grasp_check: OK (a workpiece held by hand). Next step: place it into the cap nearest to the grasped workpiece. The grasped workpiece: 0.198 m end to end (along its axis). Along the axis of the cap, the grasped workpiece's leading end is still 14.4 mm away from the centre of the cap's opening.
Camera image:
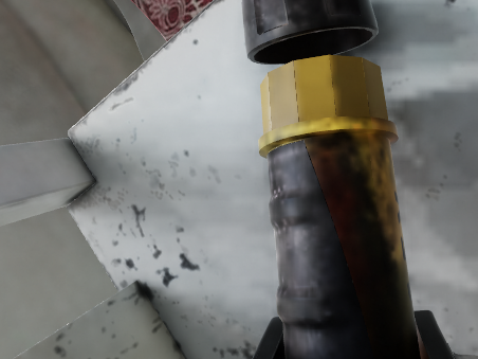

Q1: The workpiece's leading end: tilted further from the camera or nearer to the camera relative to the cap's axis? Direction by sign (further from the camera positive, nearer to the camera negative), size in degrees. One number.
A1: 14

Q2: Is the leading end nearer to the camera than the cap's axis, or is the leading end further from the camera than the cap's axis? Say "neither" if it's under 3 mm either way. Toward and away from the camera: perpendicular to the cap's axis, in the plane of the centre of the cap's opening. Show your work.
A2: Leading end at [321, 81], cap at [313, 47]
Gap along the axis ≈ 14.4 mm
Pushed straight in, it lands at [313, 44]
Its miss has a component of 3.1 px nearer to the camera
Scale that way ≈ 0.56 px/mm
Offset = 3.1 / 0.56 = 5.5 mm
=> nearer

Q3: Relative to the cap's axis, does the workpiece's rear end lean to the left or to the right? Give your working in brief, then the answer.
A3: Leading end at [321, 81]
50 mm back along its center line: [336, 215]
If it were straight, that would be at [347, 211]
The difference has a component of 11.0 px to the left
At about 2.77 px/mm, that's 11.0 / 2.77 = 4.0 mm
Its rear end leans asin(4.0 / 50) = 5° that way, so its leading end points to the right
=> left
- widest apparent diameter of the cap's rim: 120 px
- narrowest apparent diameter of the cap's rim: 26 px
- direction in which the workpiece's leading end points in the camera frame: [-0.10, -0.95, 0.28]
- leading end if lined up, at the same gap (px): [320, 83]
